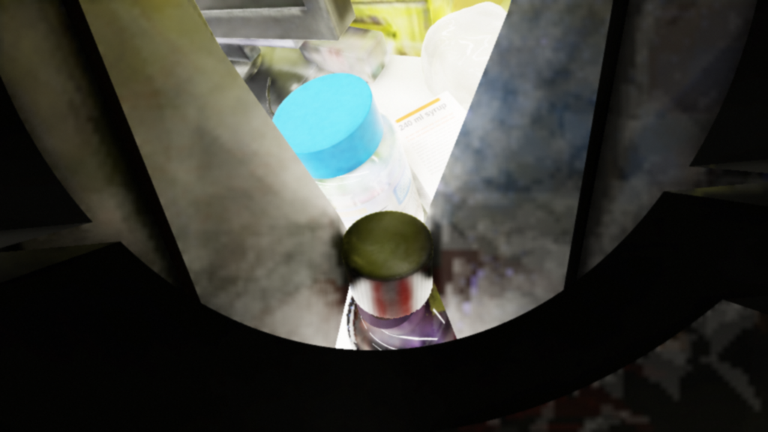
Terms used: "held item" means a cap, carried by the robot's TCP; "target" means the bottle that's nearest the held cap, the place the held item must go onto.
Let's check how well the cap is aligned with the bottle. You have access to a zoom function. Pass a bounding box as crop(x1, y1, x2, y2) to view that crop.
crop(290, 180, 450, 340)
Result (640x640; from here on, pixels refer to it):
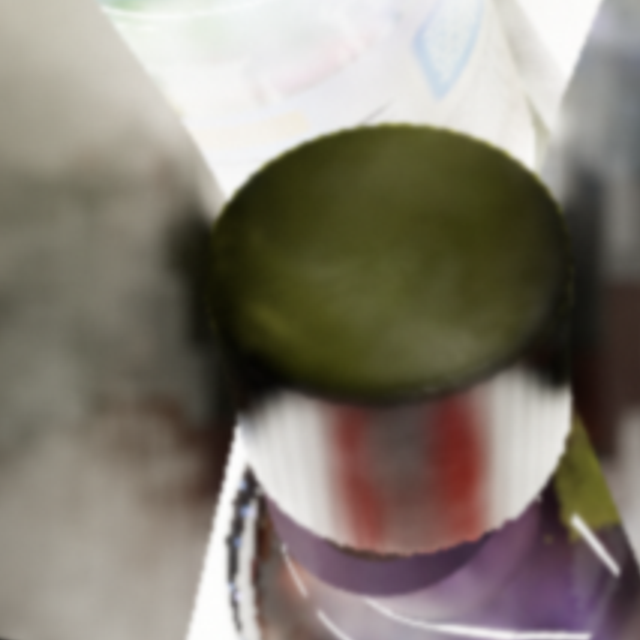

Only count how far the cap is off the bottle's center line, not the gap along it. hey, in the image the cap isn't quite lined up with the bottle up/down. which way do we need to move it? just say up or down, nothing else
down

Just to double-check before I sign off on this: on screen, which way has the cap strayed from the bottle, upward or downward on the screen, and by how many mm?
Upward, 2.9 mm

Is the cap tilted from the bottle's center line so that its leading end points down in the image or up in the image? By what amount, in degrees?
Down, 16°

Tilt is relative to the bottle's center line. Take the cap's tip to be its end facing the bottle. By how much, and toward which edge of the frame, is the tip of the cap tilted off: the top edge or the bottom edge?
16° toward the bottom edge

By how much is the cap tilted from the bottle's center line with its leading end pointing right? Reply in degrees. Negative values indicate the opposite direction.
-11

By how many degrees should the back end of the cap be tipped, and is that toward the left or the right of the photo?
11°, toward the left.
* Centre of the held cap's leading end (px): (404, 403)
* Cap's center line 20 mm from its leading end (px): (387, 243)
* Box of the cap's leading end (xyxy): [241, 277, 569, 556]
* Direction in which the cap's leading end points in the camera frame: [0.08, 0.71, 0.70]
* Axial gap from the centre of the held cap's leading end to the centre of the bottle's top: 6.7 mm
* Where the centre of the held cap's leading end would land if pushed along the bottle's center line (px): (423, 426)
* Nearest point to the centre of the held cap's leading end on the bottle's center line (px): (364, 441)
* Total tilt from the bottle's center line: 19°
